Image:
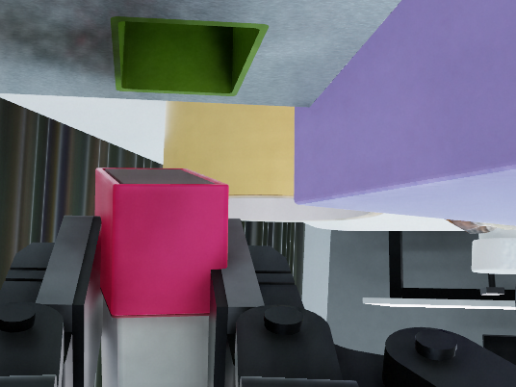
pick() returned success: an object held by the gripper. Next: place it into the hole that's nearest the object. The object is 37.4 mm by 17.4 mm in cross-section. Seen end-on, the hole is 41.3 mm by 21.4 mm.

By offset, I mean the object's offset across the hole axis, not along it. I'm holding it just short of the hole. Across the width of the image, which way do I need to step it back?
To the right.
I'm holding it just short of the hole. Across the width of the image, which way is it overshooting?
To the left.
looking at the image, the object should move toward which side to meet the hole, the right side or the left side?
the right side
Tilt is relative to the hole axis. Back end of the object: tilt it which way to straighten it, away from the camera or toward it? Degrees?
Toward the camera, 13°
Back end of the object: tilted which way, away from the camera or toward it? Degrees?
Away from the camera, 13°
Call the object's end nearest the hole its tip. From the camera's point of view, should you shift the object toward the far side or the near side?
The near side
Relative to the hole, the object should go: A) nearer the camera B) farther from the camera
A
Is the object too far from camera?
Yes
